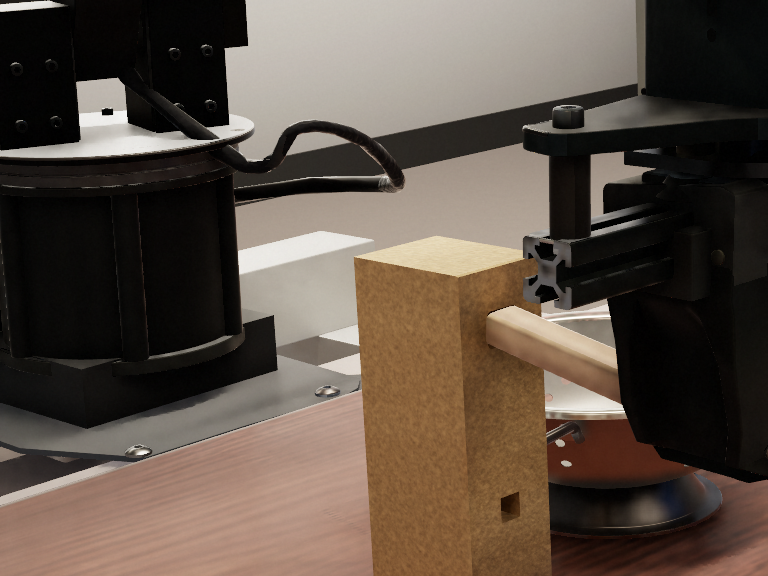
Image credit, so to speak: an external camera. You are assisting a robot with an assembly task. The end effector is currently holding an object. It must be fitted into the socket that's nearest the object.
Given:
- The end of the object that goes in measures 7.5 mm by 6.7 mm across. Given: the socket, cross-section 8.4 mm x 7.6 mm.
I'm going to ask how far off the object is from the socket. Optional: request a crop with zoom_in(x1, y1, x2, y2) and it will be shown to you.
zoom_in(440, 200, 630, 390)
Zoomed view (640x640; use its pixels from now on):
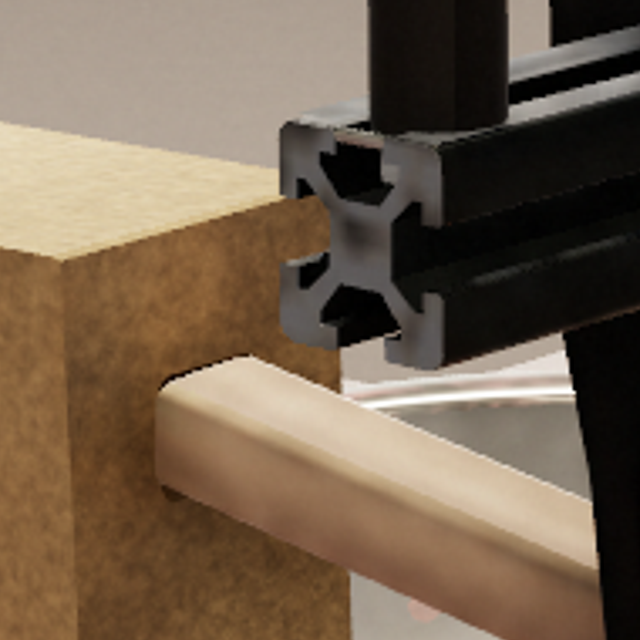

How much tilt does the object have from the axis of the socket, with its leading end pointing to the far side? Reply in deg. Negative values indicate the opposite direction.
-3

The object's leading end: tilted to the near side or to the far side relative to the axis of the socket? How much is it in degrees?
Near side, 3°

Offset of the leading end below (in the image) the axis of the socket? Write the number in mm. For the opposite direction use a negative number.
-0.5

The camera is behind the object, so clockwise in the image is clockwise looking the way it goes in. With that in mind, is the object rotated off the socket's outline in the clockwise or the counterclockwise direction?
It's rotated off in the counterclockwise direction.

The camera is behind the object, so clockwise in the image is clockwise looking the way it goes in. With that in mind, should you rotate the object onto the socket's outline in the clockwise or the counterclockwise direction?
Rotate it in the clockwise direction.

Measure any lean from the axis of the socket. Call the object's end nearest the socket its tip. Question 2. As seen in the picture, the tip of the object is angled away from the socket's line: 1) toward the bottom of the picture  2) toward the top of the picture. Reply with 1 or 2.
2

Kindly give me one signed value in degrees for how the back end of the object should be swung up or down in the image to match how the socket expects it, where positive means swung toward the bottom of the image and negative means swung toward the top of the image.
-9°

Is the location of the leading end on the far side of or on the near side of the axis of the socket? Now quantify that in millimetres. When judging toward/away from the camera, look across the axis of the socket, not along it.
Near side, 2.2 mm

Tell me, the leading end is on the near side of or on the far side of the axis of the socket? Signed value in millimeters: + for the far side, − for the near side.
-2.2
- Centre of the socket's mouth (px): [210, 427]
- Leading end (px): [196, 416]
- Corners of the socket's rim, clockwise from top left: [157, 379], [257, 349], [262, 474], [162, 505]
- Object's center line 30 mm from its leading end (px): [581, 581]
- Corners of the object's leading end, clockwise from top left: [150, 382], [242, 346], [241, 448], [150, 485]
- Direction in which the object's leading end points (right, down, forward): [-0.67, -0.29, 0.69]
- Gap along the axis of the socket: 0.8 mm
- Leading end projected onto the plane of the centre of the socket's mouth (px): [186, 414]
